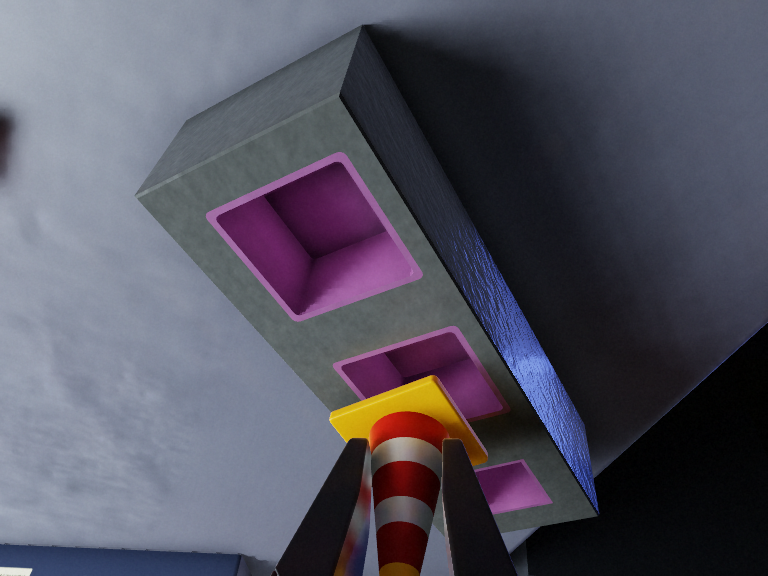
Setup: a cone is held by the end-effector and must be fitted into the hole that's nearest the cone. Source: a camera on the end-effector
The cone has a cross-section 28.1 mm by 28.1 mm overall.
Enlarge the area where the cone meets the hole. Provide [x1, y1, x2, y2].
[280, 226, 630, 576]
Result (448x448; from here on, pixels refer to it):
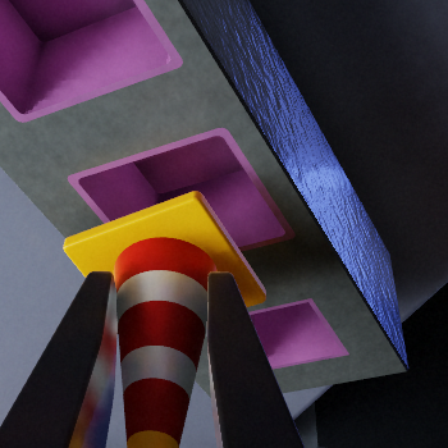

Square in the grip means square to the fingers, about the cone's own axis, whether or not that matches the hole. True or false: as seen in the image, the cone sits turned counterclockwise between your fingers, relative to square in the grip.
True

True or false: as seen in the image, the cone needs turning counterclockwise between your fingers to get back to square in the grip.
False

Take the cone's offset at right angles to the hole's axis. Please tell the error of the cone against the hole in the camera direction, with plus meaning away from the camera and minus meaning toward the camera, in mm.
+7 mm

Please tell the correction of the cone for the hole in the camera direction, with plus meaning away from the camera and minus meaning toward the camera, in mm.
-7 mm

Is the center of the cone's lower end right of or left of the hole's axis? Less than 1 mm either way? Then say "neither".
Left

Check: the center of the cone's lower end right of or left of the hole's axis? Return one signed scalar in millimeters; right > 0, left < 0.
-2

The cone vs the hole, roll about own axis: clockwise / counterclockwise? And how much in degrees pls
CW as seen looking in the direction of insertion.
Counterclockwise, 1°

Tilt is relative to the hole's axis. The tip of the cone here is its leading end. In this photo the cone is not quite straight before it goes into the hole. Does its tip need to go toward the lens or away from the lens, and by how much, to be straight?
Toward the lens, 8°
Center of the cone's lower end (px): [166, 264]
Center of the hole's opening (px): [182, 207]
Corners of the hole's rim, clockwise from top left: [75, 179], [221, 134], [287, 234], [151, 269]
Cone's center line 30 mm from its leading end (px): [155, 407]
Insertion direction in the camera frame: [0.09, -0.66, 0.75]
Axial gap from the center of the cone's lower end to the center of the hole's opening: 8 mm
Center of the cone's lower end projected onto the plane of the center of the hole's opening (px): [168, 231]
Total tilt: 8°
